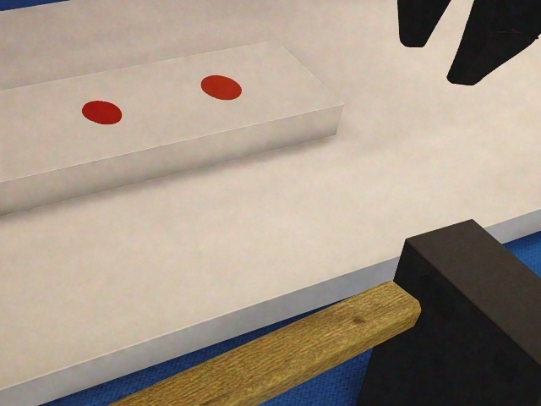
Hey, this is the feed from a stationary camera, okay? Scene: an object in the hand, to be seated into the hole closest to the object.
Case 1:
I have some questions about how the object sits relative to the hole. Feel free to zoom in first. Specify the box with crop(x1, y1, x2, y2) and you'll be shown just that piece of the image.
crop(180, 116, 470, 406)
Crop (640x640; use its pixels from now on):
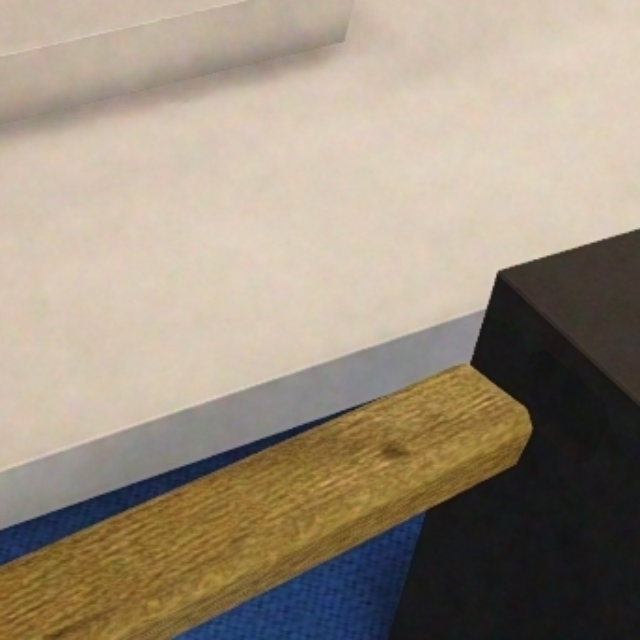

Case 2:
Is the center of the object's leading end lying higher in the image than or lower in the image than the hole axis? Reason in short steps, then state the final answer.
Leading end at (488,413), hole at (561,407)
Gap along the axis ≈ 11.7 mm
Pushed straight in, it lands at (546,393)
Its miss has a component of 17.4 px up in the image
Scale that way ≈ 6.68 px/mm
Offset = 17.4 / 6.68 = 2.6 mm
Answer: higher

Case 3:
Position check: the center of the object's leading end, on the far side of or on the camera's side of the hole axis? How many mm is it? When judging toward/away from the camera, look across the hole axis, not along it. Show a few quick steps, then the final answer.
Leading end at (488,413), hole at (561,407)
Gap along the axis ≈ 11.7 mm
Pushed straight in, it lands at (546,393)
Its miss has a component of 9.5 px away from the camera
Scale that way ≈ 4.16 px/mm
Offset = 9.5 / 4.16 = 2.3 mm
Answer: far side, 2.3 mm

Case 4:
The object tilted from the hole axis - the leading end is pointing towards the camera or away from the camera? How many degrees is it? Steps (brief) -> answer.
If it were straight, the object would be seen about 53° from end-on
It's seen about 45° from end-on
Its rear end leans 53 - 45 = 8° towards the camera, so its leading end points away from the camera
Answer: away, 8°
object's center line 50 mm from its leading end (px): (256,525)
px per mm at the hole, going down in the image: 6.7
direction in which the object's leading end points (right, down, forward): [0.70, -0.26, 0.66]
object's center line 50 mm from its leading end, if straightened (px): (216,503)
